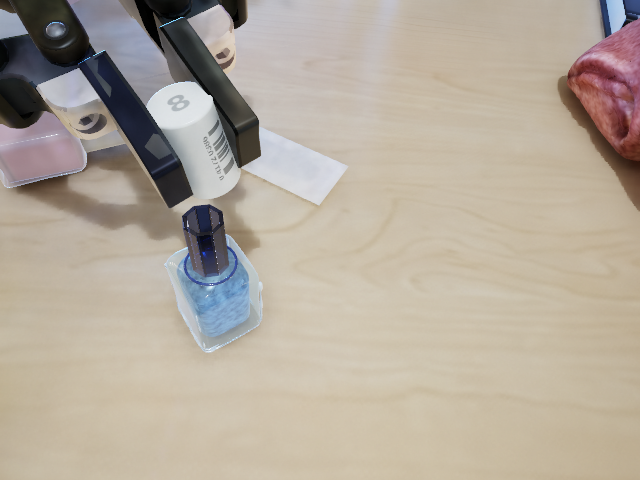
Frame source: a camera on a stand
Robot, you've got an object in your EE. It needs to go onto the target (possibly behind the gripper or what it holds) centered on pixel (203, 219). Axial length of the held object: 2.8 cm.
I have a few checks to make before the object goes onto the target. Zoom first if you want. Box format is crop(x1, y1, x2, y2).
crop(80, 40, 320, 280)
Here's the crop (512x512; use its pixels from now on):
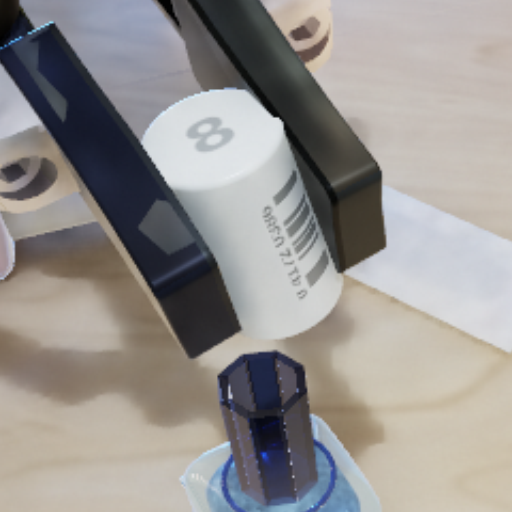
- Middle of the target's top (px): (262, 383)
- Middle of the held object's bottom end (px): (280, 290)
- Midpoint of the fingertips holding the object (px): (282, 264)
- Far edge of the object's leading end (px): (272, 246)
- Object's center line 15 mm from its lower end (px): (245, 213)
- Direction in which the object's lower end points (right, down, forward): [0.10, 0.54, 0.84]
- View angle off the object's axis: 45°
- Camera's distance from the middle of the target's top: 14.8 cm
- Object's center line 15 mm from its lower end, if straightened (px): (268, 206)
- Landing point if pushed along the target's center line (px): (290, 361)

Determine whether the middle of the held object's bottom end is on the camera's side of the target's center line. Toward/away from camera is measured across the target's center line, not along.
No

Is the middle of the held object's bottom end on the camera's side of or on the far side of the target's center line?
Far side
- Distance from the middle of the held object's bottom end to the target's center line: 5.8 mm
